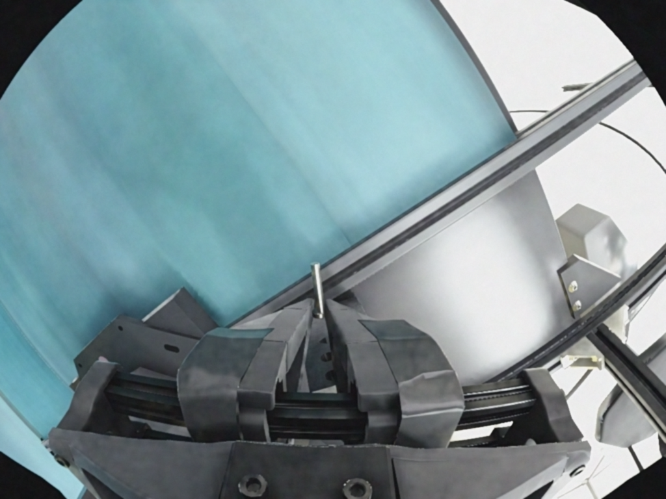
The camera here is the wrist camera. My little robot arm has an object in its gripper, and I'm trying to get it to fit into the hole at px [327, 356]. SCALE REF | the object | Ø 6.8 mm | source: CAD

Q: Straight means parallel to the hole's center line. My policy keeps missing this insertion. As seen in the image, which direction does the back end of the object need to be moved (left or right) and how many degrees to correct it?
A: Left, 8 degrees

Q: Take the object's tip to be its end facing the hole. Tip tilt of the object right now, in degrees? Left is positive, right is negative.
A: +8°

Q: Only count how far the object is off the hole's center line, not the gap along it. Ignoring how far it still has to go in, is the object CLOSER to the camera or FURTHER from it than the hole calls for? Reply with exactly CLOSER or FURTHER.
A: FURTHER

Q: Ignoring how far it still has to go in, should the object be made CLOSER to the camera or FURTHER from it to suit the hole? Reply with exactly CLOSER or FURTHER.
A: CLOSER
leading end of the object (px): x=319, y=315
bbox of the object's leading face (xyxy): [312, 312, 326, 319]
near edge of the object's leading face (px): x=320, y=318
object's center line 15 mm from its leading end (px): x=315, y=288
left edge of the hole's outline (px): x=320, y=359
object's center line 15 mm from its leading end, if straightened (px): x=311, y=289
